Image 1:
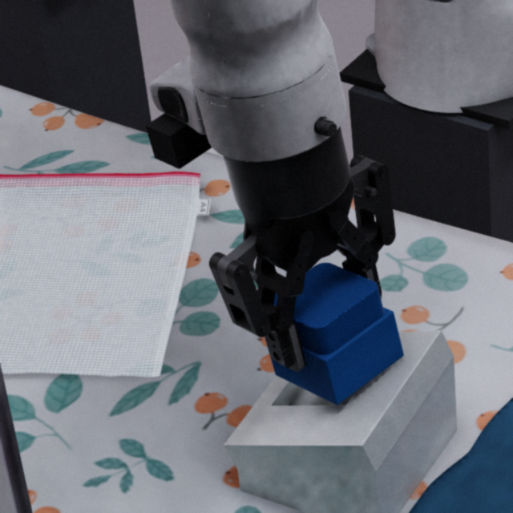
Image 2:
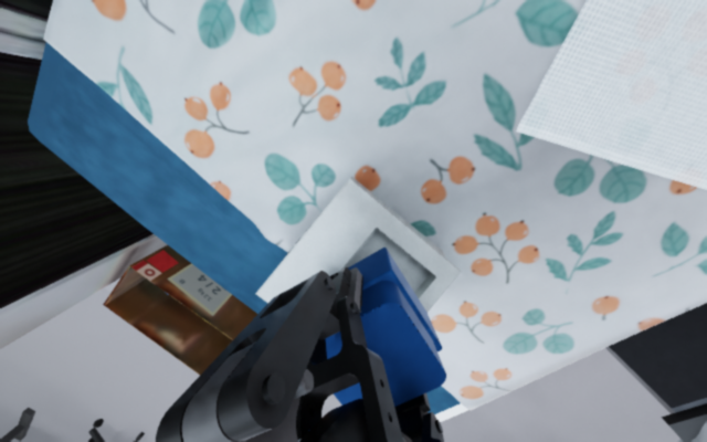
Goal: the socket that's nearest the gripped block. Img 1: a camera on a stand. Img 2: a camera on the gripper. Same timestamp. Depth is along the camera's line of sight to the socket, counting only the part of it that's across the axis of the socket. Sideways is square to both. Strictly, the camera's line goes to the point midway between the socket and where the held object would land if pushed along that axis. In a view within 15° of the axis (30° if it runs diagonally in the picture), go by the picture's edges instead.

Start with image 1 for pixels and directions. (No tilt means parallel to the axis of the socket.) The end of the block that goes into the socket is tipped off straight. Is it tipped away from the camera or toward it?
away
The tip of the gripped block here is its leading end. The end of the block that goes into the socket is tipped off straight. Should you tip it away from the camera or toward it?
toward
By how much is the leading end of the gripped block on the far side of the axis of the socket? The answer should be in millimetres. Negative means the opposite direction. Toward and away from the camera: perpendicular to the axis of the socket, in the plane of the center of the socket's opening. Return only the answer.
-11
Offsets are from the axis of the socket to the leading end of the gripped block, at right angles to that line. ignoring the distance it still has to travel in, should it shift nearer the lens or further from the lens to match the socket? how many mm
further from the lens, 11 mm
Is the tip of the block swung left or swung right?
It's swung left.
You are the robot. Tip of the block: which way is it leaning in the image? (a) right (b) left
b
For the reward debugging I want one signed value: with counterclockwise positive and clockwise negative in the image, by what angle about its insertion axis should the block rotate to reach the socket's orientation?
18°
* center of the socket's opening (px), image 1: (330, 374)
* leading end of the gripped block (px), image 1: (339, 365)
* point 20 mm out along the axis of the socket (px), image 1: (318, 351)
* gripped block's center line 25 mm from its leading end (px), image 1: (331, 335)
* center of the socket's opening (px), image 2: (381, 283)
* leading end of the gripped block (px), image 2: (370, 299)
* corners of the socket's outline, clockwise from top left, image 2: (376, 226), (436, 276), (386, 337), (324, 290)
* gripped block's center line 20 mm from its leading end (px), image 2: (371, 316)
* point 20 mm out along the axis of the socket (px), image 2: (386, 292)
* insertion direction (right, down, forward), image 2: [-0.07, -0.07, 1.00]
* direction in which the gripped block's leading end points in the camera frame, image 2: [0.03, -0.26, 0.97]
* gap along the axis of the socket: 9 mm
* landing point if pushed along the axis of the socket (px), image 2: (368, 295)
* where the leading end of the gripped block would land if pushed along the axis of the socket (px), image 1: (344, 376)
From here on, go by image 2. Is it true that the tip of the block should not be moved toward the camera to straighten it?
Yes
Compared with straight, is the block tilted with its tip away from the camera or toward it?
It's tilted with its tip toward the camera.
